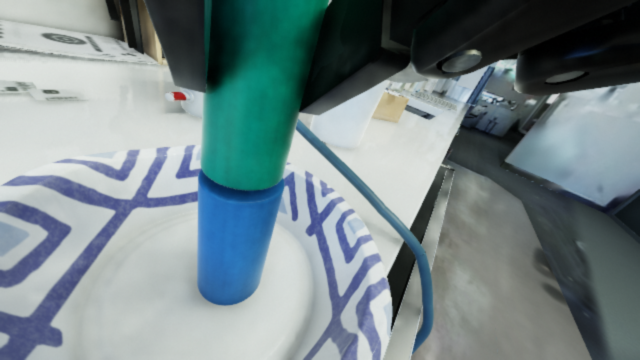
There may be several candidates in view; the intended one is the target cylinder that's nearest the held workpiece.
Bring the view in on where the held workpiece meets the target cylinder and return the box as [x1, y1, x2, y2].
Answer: [100, 0, 390, 290]
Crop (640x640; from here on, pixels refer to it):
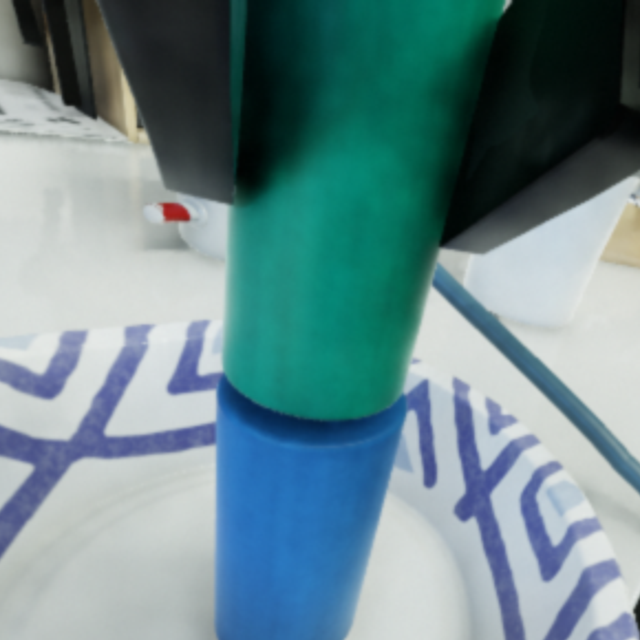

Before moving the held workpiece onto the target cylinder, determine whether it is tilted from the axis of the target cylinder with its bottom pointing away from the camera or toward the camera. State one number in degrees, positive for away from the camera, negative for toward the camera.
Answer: 0

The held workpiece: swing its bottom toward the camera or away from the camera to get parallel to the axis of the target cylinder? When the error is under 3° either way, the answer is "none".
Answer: none

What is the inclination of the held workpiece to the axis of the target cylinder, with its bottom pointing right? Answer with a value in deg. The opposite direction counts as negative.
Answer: -1

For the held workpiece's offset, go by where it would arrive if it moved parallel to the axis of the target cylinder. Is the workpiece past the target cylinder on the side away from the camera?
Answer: Yes

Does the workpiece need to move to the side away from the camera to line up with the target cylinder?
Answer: No
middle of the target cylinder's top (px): [319, 387]
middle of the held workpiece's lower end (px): [318, 370]
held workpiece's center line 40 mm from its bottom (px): [360, 99]
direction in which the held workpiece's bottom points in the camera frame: [-0.30, 0.82, 0.50]
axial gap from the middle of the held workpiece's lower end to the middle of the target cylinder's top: 2 mm
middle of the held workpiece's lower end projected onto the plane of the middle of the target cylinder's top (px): [317, 378]
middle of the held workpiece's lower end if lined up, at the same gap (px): [320, 379]
